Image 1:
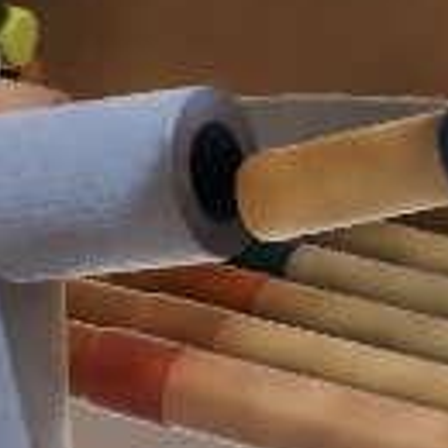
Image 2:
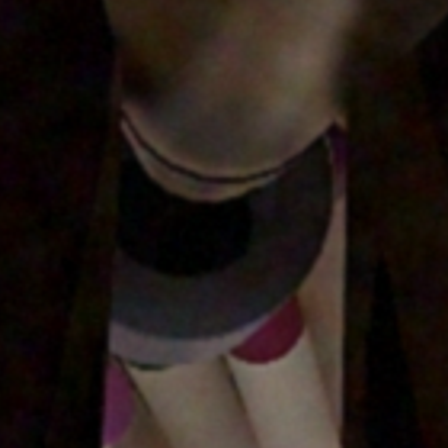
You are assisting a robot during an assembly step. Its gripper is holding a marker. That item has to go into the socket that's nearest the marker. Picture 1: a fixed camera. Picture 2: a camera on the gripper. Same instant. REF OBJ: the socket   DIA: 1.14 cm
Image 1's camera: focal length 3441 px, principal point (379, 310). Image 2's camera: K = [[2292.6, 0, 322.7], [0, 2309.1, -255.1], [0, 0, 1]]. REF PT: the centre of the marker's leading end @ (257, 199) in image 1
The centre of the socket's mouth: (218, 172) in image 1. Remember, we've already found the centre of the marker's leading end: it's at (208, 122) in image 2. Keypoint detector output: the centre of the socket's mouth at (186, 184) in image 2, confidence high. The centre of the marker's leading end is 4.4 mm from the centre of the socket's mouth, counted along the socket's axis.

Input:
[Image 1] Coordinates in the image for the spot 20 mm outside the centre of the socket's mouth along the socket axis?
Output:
(375, 152)
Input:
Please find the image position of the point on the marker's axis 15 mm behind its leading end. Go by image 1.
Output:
(373, 173)
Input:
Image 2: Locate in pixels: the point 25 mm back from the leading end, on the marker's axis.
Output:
(220, 87)
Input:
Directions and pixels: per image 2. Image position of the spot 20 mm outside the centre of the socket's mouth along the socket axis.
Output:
(202, 138)
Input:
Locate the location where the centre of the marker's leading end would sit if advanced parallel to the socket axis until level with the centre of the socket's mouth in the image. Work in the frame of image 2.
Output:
(204, 132)
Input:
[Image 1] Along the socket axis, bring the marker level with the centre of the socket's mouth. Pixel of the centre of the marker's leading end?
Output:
(223, 203)
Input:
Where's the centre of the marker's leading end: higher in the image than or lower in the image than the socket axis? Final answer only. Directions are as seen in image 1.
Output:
Lower
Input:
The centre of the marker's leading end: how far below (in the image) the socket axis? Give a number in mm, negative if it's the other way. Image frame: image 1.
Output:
3.5
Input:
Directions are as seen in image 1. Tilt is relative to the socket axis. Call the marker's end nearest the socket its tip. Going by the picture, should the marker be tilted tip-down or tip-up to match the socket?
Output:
tip-up
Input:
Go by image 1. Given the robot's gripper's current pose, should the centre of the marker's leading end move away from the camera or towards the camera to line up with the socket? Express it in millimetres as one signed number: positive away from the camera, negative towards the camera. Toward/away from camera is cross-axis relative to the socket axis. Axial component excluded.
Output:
-0.3
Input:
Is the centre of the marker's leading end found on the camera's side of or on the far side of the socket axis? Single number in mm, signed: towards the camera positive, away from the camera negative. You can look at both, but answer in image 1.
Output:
-0.3
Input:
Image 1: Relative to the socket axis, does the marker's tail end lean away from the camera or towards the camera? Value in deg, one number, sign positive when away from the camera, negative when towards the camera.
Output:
-0.4
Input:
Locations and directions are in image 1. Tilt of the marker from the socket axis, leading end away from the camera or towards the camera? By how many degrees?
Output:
0.4° away
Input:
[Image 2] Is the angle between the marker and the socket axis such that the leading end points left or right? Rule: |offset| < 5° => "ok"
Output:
ok
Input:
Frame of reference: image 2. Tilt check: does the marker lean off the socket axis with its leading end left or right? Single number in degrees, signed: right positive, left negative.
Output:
1.6
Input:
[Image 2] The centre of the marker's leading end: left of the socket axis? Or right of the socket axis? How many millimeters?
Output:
1.1 mm right
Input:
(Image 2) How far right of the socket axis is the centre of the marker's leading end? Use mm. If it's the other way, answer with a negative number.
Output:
1.1
